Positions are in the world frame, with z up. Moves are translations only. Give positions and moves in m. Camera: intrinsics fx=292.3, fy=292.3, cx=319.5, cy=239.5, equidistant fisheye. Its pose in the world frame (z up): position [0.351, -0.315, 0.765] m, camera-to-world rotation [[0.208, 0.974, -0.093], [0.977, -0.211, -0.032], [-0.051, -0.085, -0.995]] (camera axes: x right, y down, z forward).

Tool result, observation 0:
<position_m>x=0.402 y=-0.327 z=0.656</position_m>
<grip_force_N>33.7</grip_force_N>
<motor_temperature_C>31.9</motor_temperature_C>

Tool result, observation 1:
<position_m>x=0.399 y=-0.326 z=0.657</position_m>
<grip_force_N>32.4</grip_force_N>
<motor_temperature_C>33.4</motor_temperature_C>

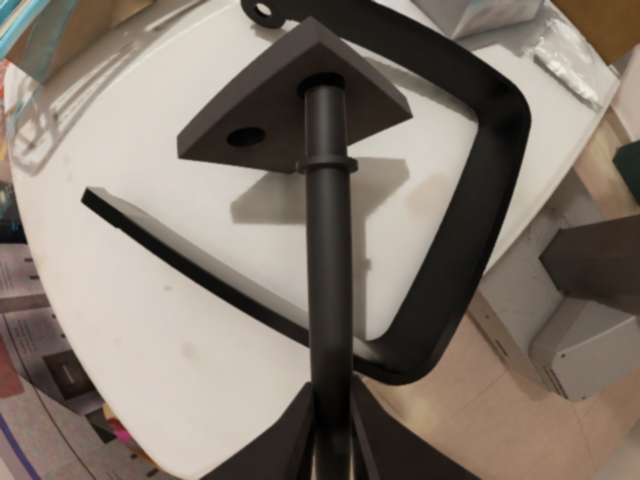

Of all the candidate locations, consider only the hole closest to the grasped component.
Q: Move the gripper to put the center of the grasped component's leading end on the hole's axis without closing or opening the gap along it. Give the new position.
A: x=0.399 y=-0.326 z=0.656

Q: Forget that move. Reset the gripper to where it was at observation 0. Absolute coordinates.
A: x=0.402 y=-0.327 z=0.656
